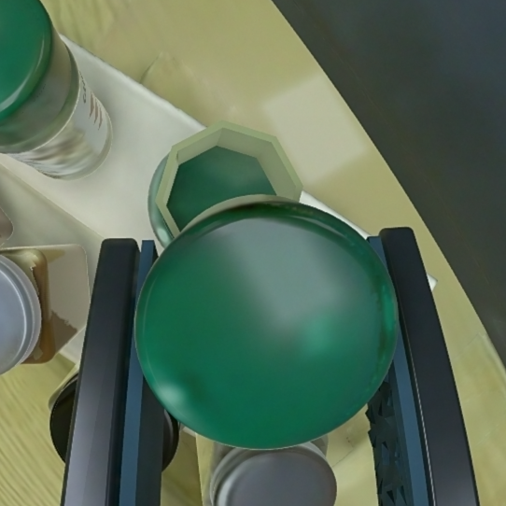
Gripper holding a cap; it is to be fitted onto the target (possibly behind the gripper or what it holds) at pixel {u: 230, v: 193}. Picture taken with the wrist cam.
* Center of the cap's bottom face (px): (259,294)
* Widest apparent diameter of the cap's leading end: 198 px
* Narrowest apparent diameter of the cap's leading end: 188 px
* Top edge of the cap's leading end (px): (259,194)
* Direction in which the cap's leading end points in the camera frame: [0.04, 0.00, 1.00]
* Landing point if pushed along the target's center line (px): (251,287)
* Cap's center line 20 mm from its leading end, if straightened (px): (282,311)
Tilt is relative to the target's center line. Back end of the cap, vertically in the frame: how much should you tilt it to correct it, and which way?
8.1°, up
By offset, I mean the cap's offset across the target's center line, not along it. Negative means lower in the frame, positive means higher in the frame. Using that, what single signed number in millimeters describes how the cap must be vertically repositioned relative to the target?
+18.2 mm
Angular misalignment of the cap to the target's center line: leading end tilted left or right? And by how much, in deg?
Right, 5.2°
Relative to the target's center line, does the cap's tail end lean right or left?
Left
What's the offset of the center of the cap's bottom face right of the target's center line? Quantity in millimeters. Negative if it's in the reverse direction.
4.0
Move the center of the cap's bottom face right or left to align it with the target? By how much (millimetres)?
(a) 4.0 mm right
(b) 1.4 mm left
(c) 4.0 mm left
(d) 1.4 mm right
c
